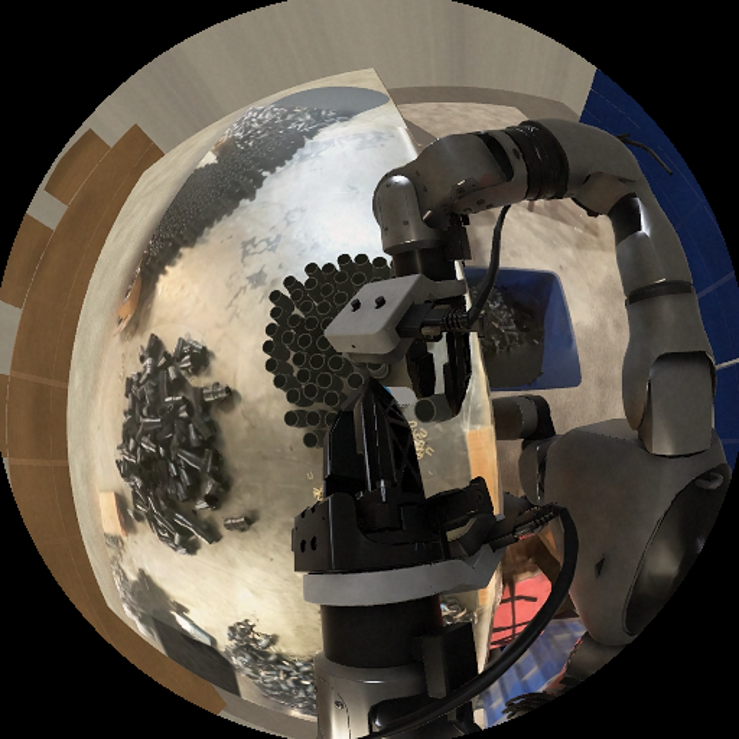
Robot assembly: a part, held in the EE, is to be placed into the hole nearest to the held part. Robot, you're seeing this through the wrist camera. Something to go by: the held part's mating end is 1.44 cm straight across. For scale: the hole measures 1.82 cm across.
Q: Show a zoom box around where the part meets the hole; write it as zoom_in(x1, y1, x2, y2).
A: zoom_in(340, 340, 490, 490)
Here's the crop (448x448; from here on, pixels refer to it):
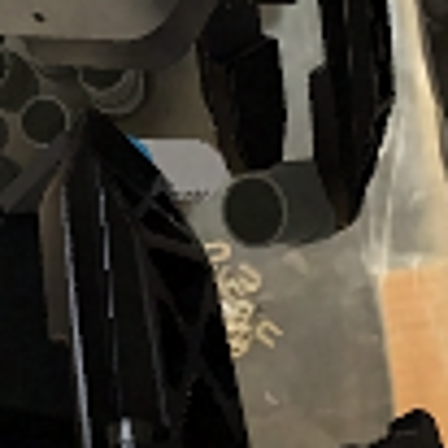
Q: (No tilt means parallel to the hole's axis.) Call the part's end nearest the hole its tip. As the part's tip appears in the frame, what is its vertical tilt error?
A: Tip tilted down
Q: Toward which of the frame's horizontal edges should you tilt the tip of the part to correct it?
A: Toward the top edge
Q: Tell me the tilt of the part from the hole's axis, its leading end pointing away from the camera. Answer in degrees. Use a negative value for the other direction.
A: -1
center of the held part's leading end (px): [209, 170]
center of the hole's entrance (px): [252, 211]
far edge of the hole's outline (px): [223, 215]
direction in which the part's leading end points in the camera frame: [0.71, 0.07, 0.70]
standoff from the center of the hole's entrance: 18.7 mm
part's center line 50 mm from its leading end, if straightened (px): [67, 186]
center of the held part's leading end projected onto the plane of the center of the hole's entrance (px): [248, 165]
